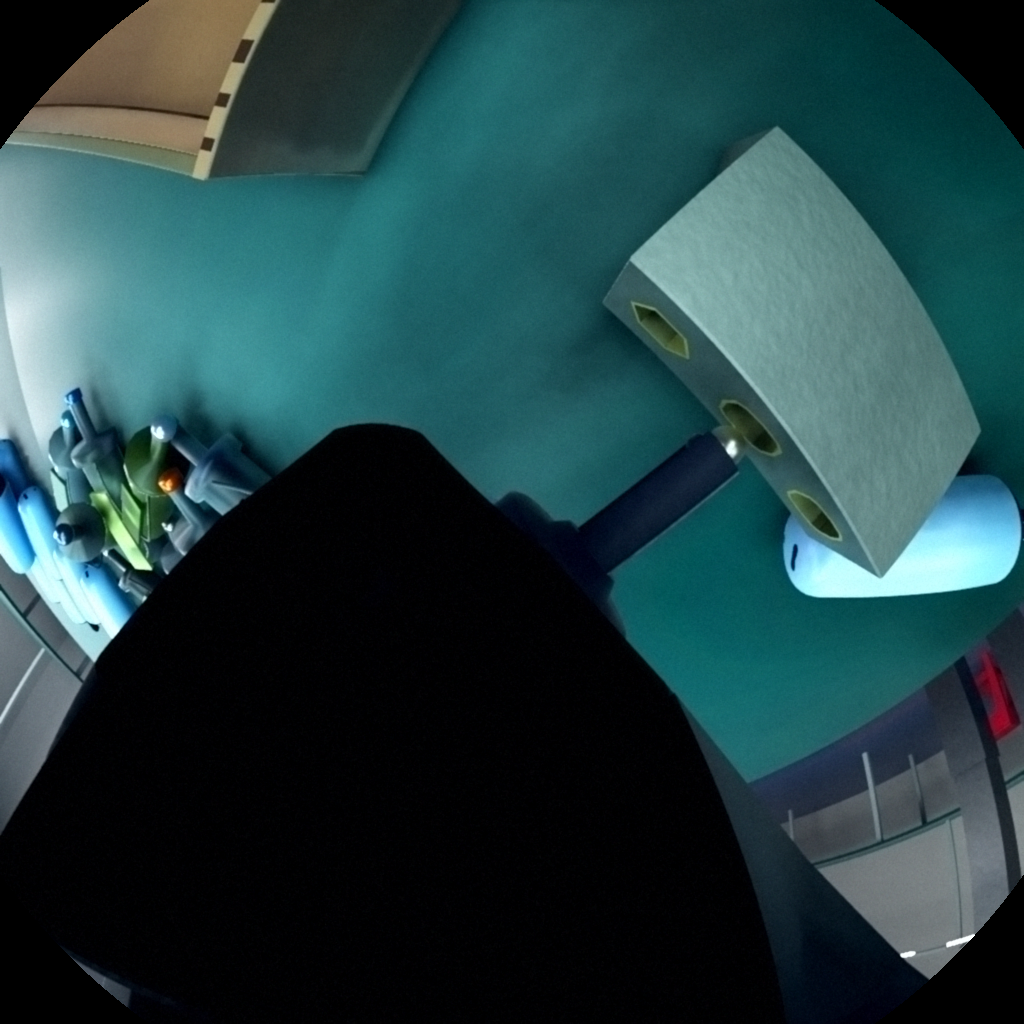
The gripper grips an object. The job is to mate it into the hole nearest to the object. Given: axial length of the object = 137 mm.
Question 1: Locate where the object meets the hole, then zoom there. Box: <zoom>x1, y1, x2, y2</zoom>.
<zoom>560, 350, 850, 640</zoom>
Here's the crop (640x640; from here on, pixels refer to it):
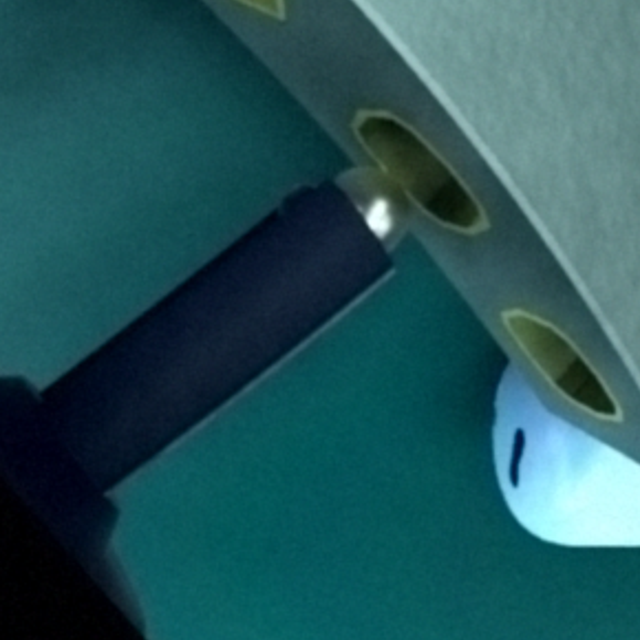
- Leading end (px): [398, 185]
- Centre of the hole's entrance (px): [418, 172]
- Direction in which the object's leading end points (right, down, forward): [0.77, -0.61, -0.20]
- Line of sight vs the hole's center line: 73 degrees
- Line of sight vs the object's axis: 71 degrees
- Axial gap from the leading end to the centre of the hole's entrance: 2.1 mm
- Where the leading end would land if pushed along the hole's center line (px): [414, 167]
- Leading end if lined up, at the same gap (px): [402, 189]
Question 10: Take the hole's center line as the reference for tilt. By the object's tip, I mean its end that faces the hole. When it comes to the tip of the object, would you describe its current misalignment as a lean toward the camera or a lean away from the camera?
Away
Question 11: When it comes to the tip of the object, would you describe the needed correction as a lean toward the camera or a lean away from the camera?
Toward
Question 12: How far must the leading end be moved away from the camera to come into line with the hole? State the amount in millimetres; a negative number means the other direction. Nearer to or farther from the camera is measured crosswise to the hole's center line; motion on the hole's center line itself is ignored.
0.2
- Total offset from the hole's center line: 0.5 mm
